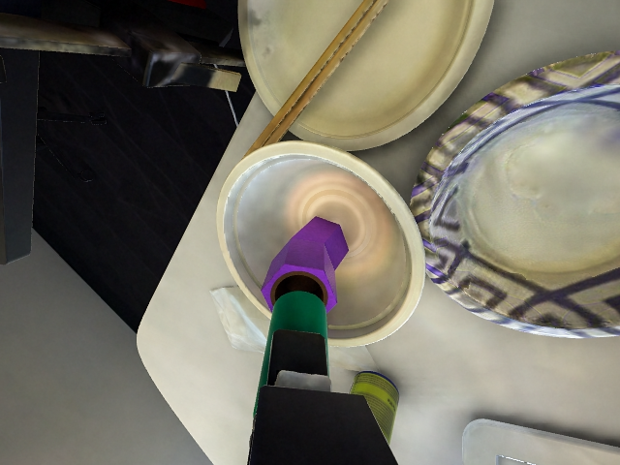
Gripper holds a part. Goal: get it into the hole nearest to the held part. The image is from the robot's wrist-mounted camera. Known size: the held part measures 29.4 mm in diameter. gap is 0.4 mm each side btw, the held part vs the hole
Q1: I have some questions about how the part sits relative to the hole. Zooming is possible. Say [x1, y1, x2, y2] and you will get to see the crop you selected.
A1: [220, 230, 350, 360]
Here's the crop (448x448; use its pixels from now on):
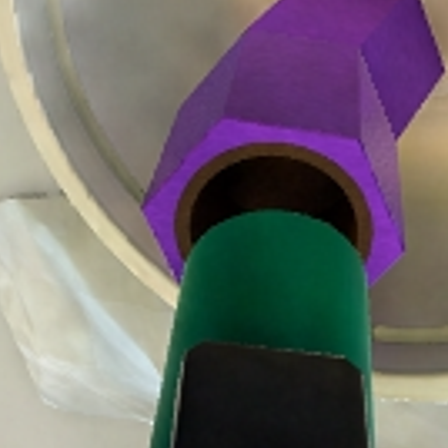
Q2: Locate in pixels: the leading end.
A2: [274, 283]
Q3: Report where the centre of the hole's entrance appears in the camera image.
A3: [273, 231]
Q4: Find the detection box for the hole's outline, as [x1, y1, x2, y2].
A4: [189, 155, 358, 302]
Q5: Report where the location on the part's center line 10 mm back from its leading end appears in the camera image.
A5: [271, 327]
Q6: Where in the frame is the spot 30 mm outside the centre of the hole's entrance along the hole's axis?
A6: [258, 335]
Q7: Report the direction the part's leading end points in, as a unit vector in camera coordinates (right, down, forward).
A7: [0.01, -0.43, 0.90]
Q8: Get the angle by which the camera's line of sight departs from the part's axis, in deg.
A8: 40.7 deg
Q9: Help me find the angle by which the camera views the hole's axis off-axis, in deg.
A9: 31.5 deg
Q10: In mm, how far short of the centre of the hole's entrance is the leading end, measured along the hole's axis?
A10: 19.9 mm
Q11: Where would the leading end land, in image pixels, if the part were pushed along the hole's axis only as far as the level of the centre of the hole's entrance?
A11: [283, 218]
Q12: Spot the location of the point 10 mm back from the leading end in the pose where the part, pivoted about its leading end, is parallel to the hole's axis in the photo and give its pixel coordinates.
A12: [270, 321]
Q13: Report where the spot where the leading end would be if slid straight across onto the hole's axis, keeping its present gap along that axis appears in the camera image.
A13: [264, 296]
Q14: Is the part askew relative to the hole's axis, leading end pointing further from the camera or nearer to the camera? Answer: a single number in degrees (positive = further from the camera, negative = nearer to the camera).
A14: -6.4
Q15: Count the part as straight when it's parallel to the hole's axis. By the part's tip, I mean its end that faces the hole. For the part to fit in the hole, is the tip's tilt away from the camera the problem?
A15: No
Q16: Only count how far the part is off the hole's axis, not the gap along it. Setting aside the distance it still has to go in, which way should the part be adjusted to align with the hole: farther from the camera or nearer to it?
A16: Farther
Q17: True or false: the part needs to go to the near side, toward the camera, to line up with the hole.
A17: False
